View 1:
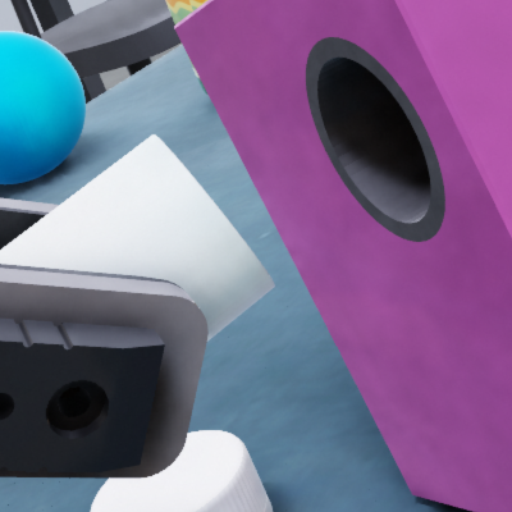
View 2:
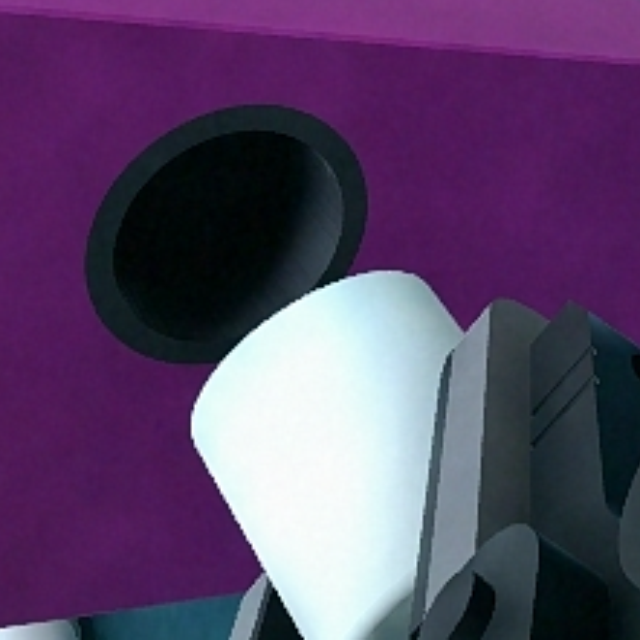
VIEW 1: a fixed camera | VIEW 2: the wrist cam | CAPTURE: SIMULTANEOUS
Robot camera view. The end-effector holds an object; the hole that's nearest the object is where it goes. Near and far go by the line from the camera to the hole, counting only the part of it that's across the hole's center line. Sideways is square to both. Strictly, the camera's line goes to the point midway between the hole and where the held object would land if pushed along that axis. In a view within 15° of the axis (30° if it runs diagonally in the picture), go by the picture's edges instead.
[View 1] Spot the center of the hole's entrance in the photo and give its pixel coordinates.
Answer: x=371, y=141
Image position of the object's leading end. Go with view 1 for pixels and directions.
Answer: x=214, y=210
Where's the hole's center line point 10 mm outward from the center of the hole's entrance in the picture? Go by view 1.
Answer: x=314, y=173
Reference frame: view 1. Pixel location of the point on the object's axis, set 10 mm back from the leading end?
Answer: x=152, y=259
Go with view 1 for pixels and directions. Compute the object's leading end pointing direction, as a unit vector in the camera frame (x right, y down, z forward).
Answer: [0.76, -0.61, 0.22]
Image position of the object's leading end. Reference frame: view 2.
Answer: x=316, y=368
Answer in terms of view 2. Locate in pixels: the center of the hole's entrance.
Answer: x=232, y=239
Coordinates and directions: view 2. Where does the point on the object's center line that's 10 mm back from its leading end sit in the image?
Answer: x=373, y=456
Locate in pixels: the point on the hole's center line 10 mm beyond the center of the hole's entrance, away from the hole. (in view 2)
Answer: x=268, y=291
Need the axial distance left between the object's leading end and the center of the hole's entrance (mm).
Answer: 25.4
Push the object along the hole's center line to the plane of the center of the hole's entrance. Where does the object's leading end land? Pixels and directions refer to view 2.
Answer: x=217, y=224
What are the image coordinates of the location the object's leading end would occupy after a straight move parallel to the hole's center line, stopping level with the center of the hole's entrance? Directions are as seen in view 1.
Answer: x=370, y=125
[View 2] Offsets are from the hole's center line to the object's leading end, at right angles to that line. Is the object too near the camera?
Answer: Yes
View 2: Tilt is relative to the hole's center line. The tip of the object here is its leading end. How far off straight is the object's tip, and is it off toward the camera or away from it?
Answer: 18°, toward the camera
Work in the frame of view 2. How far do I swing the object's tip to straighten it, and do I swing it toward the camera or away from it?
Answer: 18°, away from the camera
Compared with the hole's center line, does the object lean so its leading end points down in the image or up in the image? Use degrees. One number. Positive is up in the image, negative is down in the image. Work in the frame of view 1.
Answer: 10
